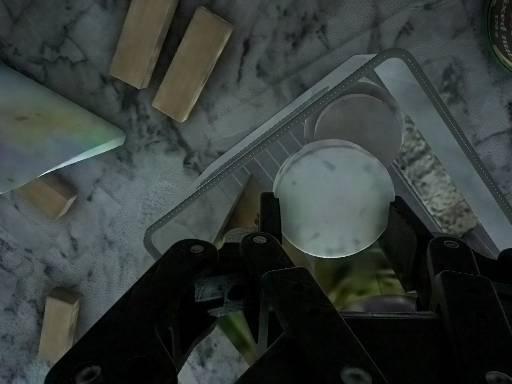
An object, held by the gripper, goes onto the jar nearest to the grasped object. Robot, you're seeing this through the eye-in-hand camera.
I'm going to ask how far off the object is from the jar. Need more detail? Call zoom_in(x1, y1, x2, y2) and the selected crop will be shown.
zoom_in(230, 20, 510, 300)
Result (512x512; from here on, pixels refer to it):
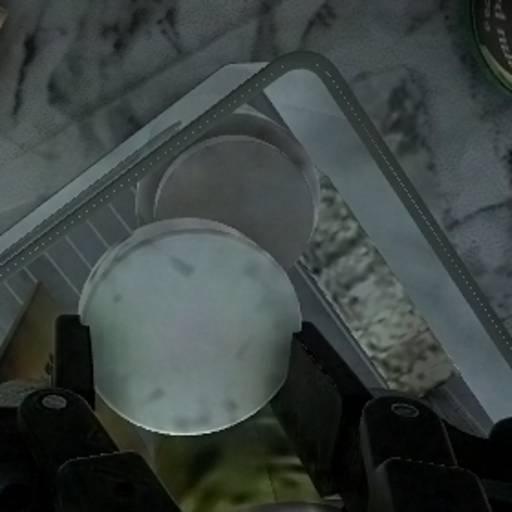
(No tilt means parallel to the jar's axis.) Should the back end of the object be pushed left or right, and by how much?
Left, 7°
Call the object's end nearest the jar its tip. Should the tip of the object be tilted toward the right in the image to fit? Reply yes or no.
yes
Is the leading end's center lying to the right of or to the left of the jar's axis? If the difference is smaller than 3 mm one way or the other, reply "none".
left
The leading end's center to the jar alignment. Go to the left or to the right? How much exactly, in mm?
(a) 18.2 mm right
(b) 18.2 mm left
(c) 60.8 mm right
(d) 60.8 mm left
a
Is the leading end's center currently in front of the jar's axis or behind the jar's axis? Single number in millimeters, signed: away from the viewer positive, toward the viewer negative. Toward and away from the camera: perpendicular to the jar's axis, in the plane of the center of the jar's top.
10.3
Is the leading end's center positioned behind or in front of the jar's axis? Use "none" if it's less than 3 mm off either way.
behind
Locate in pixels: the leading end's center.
(180, 318)
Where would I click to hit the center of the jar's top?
(233, 219)
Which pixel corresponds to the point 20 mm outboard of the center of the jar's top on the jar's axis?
(242, 238)
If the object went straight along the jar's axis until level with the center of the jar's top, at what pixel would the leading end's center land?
(175, 274)
